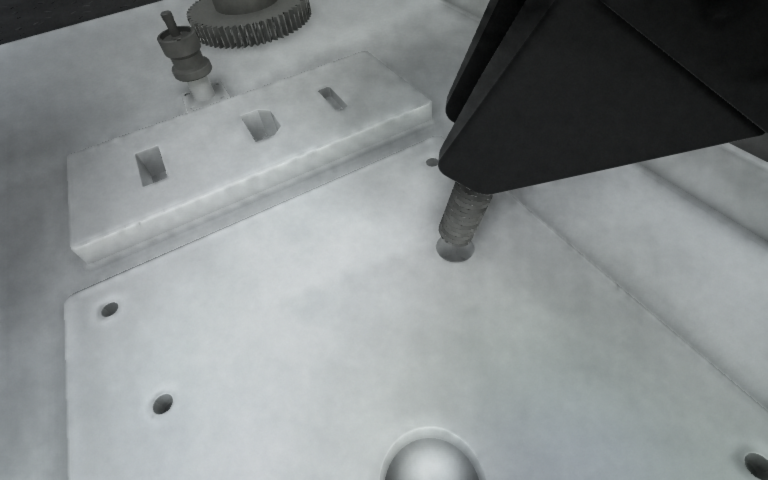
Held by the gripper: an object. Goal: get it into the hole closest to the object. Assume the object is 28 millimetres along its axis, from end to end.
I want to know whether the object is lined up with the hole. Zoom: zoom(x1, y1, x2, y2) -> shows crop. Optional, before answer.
zoom(380, 170, 500, 290)
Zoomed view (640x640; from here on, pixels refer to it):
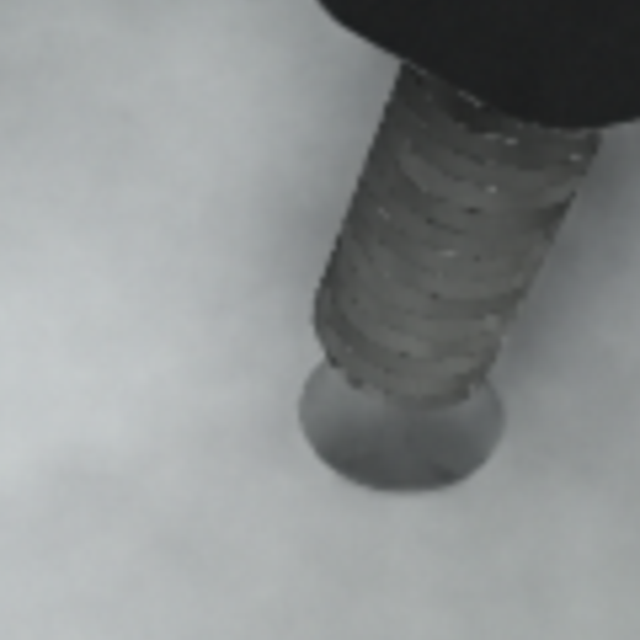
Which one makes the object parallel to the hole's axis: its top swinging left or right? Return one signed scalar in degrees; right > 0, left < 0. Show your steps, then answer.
Bottom at [399, 337]
10 mm back along its center line: [466, 183]
If it were straight, that would be at [412, 176]
The difference has a component of 54.4 px right
At about 25.41 px/mm, that's 54.4 / 25.41 = 2.1 mm
Its top leans asin(2.1 / 10) = 12° that way, so its bottom points left
So: -12
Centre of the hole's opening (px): [400, 408]
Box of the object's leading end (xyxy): [308, 265, 491, 412]
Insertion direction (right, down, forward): [0.09, 0.63, 0.77]
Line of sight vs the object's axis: 42 deg
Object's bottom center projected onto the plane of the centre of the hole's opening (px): [395, 396]
